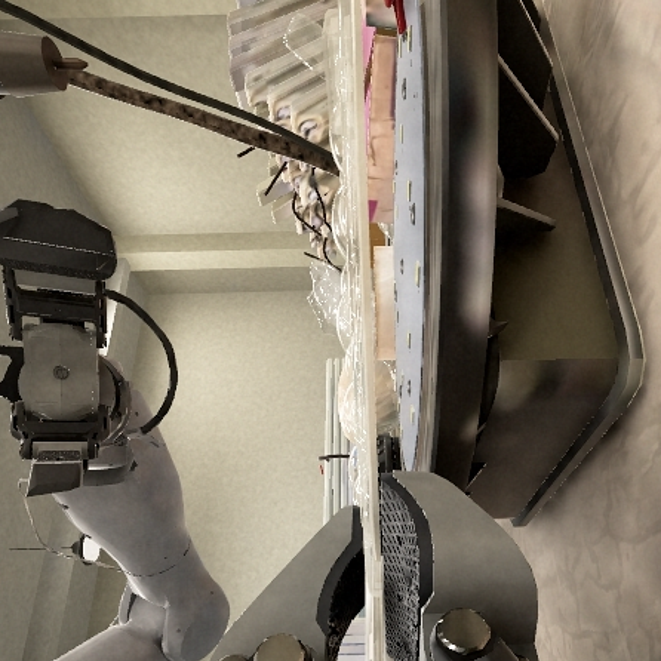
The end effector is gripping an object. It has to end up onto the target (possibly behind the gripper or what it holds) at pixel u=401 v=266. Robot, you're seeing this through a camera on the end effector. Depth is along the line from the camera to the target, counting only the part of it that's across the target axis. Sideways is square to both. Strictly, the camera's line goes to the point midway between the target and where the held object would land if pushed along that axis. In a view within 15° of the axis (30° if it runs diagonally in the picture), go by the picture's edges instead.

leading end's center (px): (372, 313)
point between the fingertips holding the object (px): (373, 510)
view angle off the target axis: 87°
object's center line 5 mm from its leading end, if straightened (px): (358, 313)
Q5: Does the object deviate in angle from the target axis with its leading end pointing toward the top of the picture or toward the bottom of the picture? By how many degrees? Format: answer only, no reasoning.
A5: 1° up
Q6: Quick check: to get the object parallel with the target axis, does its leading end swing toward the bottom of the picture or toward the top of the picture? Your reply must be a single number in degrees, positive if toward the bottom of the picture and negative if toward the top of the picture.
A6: 1
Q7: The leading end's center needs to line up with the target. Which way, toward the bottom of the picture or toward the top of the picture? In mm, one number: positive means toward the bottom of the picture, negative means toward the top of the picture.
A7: -15.8
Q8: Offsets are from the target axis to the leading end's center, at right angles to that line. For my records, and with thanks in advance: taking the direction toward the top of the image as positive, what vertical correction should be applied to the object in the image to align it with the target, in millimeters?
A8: +15.8 mm
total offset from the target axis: 20.5 mm
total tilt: 1°
